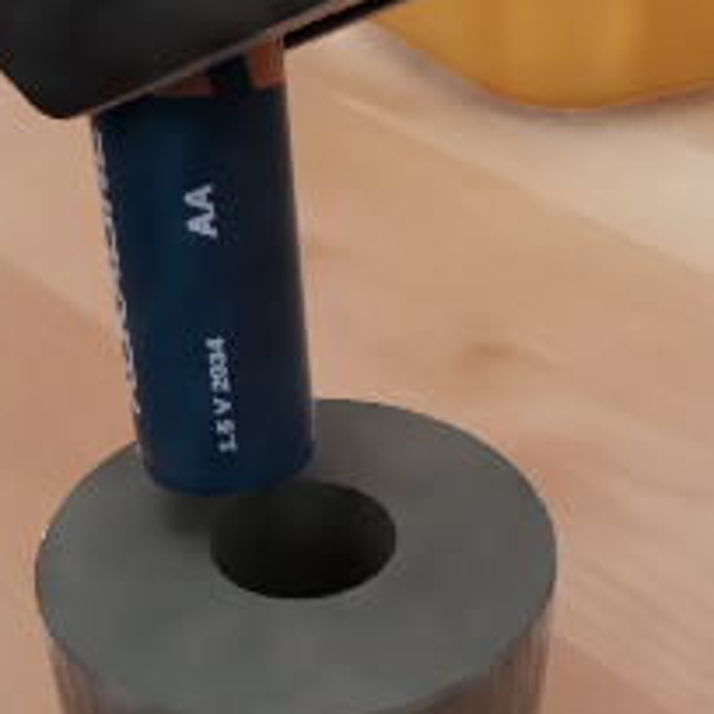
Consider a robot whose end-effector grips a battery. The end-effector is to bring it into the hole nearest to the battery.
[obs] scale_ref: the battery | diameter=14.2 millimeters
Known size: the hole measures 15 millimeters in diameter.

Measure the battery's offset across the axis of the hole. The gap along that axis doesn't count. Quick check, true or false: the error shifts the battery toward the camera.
False

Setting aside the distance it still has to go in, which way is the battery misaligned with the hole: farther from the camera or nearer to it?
Farther

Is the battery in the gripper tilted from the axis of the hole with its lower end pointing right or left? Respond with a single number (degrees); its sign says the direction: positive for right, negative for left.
1

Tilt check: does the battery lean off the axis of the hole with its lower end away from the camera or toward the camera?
toward

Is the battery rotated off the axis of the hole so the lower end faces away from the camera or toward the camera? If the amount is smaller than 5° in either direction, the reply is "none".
toward

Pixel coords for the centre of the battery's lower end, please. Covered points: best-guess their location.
x=230, y=461

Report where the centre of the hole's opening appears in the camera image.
x=303, y=537

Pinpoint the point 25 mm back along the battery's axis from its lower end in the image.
x=194, y=154

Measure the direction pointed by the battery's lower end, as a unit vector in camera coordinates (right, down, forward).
[0.00, 0.90, 0.44]

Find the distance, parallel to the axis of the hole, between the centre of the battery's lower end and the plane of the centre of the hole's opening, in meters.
0.0035 m

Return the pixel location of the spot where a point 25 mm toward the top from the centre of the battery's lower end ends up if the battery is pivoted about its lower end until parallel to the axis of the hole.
x=203, y=178

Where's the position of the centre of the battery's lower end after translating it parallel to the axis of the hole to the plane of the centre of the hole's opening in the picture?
x=233, y=495
